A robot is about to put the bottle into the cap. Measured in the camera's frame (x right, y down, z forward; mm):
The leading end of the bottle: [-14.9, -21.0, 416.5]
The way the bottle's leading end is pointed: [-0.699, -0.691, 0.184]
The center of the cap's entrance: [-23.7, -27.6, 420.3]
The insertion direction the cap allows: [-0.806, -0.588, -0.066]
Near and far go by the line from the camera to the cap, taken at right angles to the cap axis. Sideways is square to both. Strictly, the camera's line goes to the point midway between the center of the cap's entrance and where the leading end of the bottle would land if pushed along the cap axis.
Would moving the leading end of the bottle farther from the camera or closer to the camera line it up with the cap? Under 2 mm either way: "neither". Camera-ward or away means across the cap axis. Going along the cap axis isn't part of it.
Farther
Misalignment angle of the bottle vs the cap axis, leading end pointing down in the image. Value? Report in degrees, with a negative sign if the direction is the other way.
-8
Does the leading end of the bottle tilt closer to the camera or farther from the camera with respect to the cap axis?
Farther
